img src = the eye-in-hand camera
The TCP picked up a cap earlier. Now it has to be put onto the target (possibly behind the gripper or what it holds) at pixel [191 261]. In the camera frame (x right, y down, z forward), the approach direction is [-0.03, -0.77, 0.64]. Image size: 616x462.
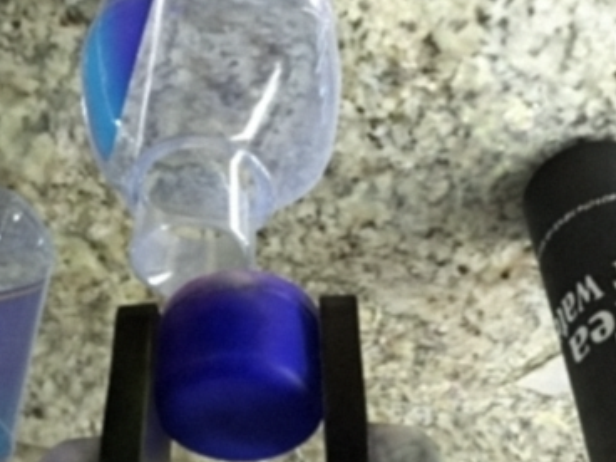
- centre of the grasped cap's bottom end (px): [241, 329]
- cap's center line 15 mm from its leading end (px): [238, 391]
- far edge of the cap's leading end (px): [236, 380]
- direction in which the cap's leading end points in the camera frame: [-0.03, -0.70, 0.71]
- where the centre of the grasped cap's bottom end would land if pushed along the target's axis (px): [243, 271]

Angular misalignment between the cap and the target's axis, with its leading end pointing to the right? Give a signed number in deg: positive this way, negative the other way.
+1

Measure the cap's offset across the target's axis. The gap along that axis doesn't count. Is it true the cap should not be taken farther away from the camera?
Yes

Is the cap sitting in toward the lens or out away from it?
out

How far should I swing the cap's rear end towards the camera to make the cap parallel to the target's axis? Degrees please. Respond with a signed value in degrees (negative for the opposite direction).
-6
